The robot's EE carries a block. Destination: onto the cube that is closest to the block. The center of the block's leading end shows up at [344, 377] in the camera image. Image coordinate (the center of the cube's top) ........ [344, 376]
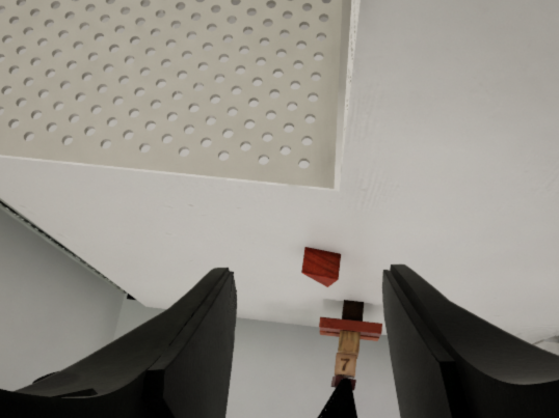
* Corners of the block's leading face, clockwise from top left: [332, 376], [336, 375], [356, 379], [352, 380]
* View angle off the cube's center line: 85 deg
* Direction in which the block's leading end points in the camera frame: [0.20, -0.91, 0.36]
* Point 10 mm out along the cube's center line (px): [343, 383]
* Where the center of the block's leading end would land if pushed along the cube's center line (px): [344, 376]
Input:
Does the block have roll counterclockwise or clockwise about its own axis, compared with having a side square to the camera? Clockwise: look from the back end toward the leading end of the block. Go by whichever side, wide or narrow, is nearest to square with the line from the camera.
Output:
Clockwise
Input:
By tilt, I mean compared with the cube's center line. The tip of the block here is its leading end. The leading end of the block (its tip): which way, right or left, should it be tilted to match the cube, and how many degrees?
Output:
Left, 5°
